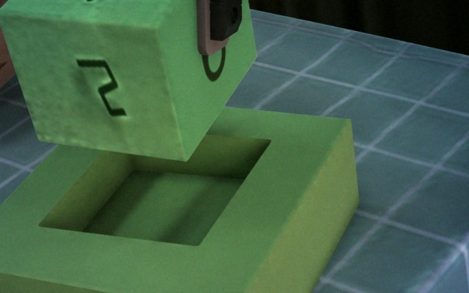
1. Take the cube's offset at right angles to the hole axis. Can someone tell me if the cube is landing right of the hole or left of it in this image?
It's landing right of it.
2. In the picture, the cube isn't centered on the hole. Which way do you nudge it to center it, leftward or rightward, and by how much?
Leftward, 4 mm
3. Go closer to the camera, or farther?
Closer.
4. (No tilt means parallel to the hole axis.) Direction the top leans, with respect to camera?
Toward the camera.
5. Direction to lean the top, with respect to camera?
Away from the camera.
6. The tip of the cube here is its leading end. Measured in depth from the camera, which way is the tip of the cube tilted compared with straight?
Away from the camera
